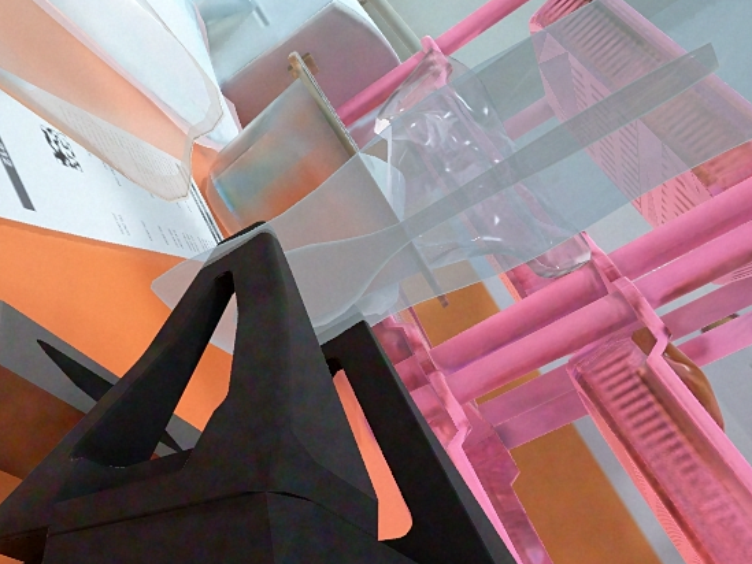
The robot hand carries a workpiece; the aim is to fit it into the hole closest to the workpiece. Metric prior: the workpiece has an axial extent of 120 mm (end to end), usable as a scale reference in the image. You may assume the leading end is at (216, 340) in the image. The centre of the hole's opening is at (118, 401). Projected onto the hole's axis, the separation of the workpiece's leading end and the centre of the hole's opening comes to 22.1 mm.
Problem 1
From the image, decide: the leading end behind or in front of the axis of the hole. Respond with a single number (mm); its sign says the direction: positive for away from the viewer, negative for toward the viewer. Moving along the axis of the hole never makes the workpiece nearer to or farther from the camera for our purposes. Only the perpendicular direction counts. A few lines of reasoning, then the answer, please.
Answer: Leading end at (216, 340), hole at (118, 401)
Gap along the axis ≈ 22.1 mm
Pushed straight in, it lands at (149, 381)
Its miss has a component of 37.6 px away from the viewer
Scale that way ≈ 1.95 px/mm
Offset = 37.6 / 1.95 = 19.3 mm
Answer: 19.3

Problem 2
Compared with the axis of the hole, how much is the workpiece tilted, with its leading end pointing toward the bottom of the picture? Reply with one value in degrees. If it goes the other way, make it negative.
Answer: -1

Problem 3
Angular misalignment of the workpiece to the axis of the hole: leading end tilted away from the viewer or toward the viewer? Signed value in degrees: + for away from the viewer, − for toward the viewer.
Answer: 11

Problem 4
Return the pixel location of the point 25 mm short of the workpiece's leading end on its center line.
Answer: (294, 296)

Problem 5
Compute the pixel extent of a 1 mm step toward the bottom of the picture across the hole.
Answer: 4.2

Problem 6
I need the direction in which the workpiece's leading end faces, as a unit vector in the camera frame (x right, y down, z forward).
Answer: [-0.75, 0.43, 0.51]

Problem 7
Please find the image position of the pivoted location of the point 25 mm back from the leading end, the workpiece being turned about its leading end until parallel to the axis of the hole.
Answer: (298, 290)

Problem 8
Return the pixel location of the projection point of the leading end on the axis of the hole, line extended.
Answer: (191, 357)
